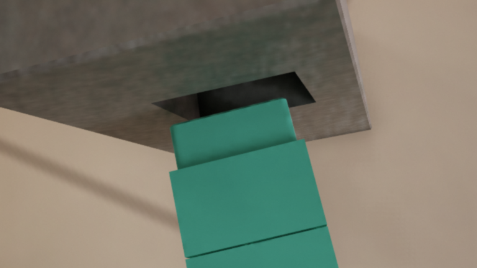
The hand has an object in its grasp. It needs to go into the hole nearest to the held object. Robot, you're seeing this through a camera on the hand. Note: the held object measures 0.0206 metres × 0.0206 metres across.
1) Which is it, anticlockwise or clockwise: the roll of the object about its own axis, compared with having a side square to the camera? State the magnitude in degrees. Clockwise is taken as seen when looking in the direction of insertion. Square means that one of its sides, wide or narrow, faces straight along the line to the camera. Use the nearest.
4 degrees anticlockwise

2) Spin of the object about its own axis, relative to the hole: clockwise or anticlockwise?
clockwise

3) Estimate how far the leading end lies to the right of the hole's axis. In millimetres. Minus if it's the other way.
-2

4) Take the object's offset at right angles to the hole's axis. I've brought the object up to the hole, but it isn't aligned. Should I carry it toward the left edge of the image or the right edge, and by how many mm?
The right edge, 2 mm

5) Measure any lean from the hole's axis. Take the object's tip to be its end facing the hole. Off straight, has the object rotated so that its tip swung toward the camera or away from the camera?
Away from the camera

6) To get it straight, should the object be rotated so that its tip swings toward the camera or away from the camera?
Toward the camera

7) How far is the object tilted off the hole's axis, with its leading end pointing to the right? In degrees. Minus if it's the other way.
-4

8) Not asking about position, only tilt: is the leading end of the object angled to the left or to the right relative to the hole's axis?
left
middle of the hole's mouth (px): [240, 102]
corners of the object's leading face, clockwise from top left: [167, 124], [285, 95], [289, 128], [192, 152]
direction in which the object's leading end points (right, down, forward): [-0.21, -0.94, 0.28]
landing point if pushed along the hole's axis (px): [231, 105]
